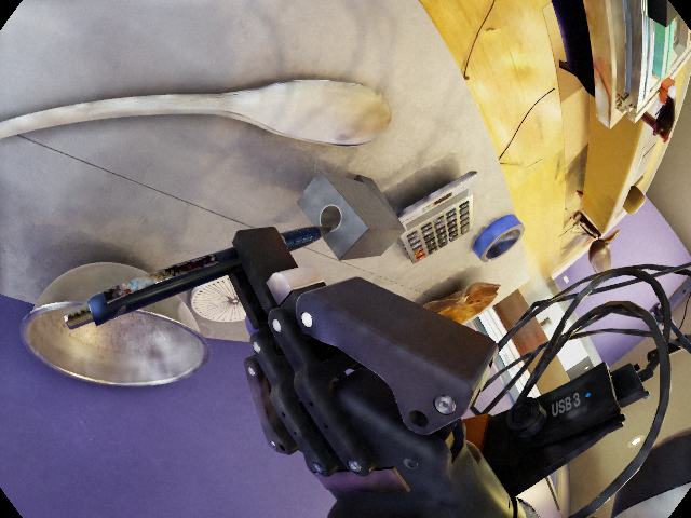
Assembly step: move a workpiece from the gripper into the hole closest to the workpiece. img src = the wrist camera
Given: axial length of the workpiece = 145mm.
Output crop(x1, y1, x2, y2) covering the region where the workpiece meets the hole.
crop(260, 170, 370, 280)
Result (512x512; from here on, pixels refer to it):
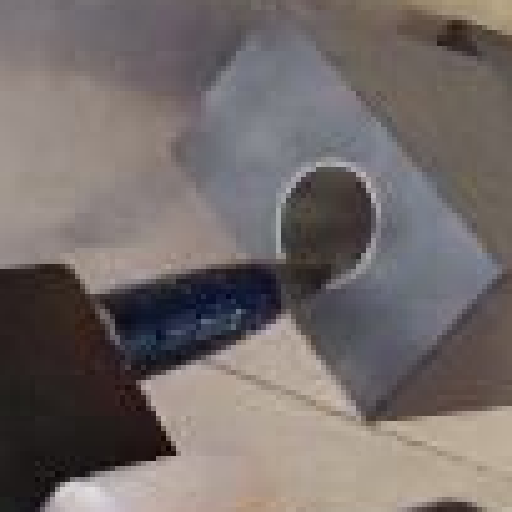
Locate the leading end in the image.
[324, 272]
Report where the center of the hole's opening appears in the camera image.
[326, 224]
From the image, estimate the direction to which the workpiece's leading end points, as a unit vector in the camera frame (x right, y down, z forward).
[0.57, -0.27, 0.78]
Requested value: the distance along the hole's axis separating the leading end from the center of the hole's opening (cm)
0.81 cm
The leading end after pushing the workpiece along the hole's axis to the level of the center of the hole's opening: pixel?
[360, 273]
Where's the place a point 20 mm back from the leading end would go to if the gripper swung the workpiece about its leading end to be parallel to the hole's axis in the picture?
[224, 269]
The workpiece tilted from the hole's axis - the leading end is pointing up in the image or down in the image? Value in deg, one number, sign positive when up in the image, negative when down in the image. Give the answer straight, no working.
12
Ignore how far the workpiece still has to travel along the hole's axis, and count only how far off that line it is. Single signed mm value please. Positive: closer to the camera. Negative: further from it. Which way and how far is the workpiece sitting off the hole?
6.3
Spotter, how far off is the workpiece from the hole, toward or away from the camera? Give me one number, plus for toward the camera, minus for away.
+6.3 mm
